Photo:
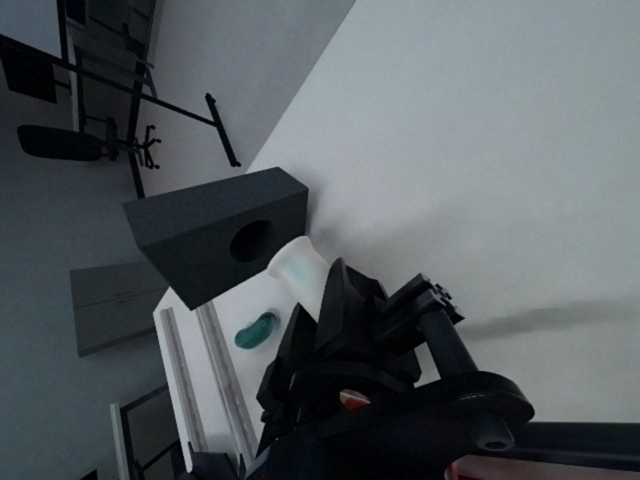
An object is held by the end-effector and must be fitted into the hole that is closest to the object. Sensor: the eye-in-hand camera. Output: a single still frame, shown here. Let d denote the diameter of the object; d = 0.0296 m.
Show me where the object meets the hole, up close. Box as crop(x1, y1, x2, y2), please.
crop(190, 160, 380, 350)
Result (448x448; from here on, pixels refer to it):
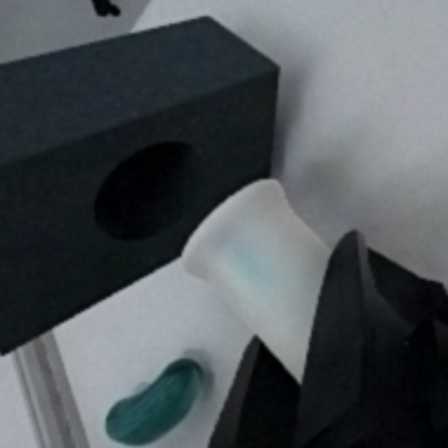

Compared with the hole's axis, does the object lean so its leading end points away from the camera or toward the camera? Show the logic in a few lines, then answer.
If it were straight, the object would be seen about 59° from end-on
It's seen about 72° from end-on
Its back end leans 72 - 59 = 13° away from the camera, so its leading end points toward the camera
So: Toward

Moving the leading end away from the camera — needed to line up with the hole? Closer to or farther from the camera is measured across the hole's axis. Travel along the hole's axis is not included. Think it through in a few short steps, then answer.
Leading end at (231, 223), hole at (155, 193)
Gap along the axis ≈ 26.6 mm
Pushed straight in, it lands at (171, 161)
Its miss has a component of 14.5 px toward the camera
Scale that way ≈ 2.52 px/mm
Offset = 14.5 / 2.52 = 5.8 mm
So: Yes

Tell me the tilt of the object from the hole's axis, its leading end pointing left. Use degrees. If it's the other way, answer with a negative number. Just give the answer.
0

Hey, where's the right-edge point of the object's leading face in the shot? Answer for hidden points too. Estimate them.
(277, 182)

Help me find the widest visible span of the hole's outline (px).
127 px

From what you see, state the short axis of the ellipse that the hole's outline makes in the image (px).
81 px

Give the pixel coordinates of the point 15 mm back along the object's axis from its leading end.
(273, 269)

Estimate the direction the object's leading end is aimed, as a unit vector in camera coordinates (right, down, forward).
[-0.69, -0.68, 0.25]

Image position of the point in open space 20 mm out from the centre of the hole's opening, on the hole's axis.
(196, 240)

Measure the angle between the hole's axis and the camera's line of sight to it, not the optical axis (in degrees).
50°

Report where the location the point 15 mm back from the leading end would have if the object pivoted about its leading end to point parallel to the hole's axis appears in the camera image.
(270, 265)
